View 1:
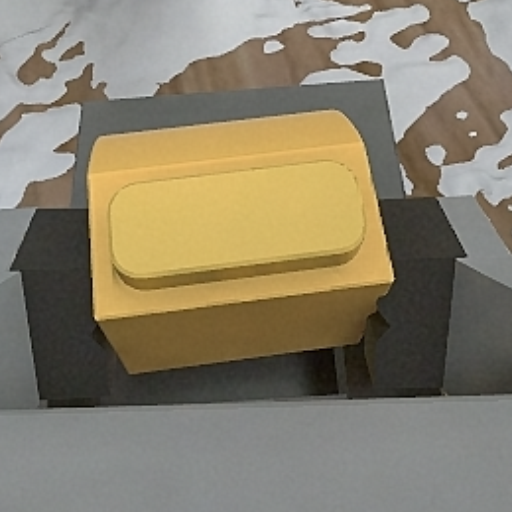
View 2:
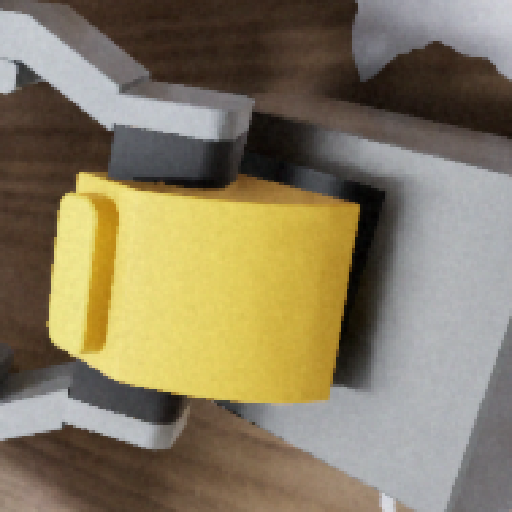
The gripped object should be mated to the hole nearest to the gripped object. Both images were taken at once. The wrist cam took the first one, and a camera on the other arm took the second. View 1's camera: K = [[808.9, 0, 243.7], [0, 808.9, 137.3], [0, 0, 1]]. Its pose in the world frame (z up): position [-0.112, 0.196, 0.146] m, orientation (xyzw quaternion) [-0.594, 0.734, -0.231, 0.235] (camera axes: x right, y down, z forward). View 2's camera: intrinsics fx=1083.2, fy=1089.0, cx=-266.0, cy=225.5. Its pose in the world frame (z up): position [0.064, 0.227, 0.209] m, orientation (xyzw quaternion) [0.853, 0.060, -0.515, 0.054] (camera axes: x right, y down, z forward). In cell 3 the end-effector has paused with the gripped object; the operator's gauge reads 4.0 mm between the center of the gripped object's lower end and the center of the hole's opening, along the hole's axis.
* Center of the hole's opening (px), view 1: (220, 290)
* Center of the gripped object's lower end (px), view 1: (230, 249)
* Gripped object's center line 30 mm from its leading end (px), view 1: (227, 160)
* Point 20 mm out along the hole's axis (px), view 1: (205, 215)
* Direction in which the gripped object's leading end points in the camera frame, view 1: [0.00, 0.46, 0.89]
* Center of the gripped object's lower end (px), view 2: (271, 277)
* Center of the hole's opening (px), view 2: (268, 257)
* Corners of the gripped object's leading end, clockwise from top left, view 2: (219, 168), (362, 204), (330, 401), (197, 337)
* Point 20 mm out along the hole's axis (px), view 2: (188, 262)
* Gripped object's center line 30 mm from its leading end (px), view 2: (116, 286)
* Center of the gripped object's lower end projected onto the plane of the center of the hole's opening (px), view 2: (287, 276)
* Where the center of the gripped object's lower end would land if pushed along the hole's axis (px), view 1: (232, 263)

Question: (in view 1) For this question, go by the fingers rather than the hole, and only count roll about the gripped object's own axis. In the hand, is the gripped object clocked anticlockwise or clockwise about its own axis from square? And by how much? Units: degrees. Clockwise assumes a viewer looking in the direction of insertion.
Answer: Anticlockwise, 6°

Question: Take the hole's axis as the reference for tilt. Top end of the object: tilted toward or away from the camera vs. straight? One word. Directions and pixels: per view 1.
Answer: toward

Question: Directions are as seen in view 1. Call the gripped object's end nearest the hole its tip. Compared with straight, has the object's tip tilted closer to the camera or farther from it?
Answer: Farther from the camera.

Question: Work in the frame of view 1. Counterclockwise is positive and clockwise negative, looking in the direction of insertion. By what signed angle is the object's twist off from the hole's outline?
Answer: +5°

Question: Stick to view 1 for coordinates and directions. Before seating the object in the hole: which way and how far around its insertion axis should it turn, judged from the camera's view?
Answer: clockwise 5°

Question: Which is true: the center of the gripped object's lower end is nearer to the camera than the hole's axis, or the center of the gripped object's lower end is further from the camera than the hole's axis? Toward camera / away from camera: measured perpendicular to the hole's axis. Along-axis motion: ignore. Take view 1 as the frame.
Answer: Further

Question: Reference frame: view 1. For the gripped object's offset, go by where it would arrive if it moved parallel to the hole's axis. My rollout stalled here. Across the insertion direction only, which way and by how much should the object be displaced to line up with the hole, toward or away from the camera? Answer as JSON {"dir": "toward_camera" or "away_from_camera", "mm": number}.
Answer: {"dir": "toward_camera", "mm": 4}

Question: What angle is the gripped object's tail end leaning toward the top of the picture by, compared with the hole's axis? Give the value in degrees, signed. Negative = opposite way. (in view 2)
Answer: 1

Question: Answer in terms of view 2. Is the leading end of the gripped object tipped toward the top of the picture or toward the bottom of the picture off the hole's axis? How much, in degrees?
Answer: Down, 1°

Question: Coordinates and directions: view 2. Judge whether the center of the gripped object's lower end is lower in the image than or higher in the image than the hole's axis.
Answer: Lower
